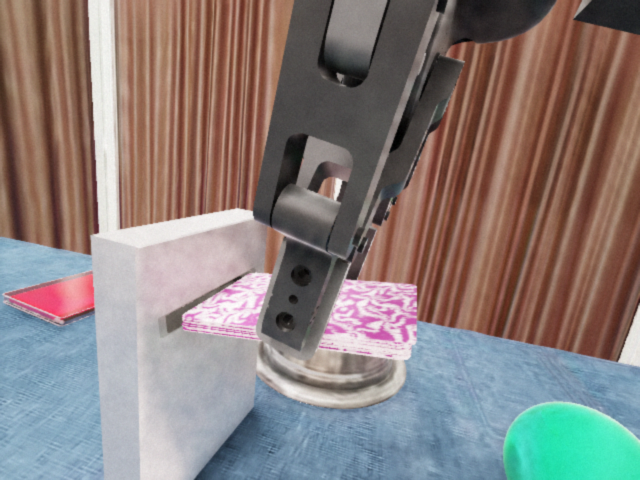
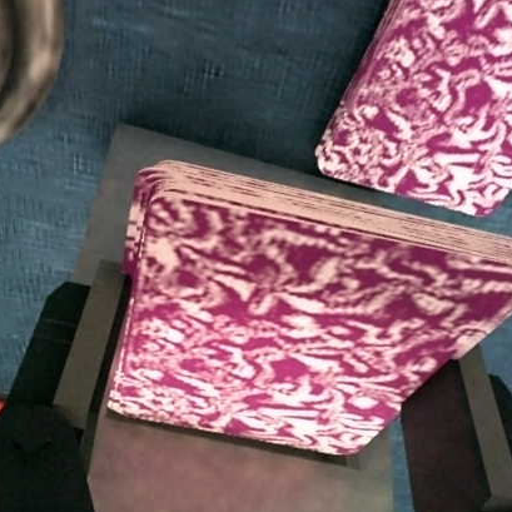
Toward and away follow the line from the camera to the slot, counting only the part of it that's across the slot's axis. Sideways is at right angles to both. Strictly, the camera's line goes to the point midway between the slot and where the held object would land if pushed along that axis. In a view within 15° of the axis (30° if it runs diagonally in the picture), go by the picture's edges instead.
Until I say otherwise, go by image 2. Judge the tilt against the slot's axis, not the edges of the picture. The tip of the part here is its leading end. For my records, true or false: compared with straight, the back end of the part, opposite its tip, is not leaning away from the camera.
True
